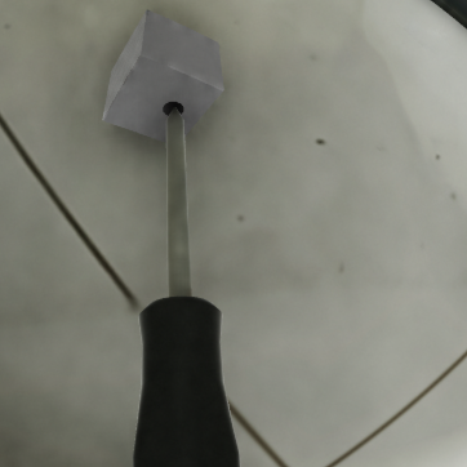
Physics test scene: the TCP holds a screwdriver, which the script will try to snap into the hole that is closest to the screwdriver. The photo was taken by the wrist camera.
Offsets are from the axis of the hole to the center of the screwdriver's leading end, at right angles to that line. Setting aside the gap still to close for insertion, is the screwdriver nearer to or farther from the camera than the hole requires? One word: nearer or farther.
nearer
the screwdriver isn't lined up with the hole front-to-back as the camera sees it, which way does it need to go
back, away from the camera
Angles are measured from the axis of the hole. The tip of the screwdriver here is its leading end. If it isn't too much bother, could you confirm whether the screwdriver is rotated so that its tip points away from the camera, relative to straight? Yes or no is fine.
Yes
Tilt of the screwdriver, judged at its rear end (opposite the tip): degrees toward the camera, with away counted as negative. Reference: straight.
2°
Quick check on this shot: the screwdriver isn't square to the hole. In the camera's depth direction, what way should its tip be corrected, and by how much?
Toward the camera, 2°
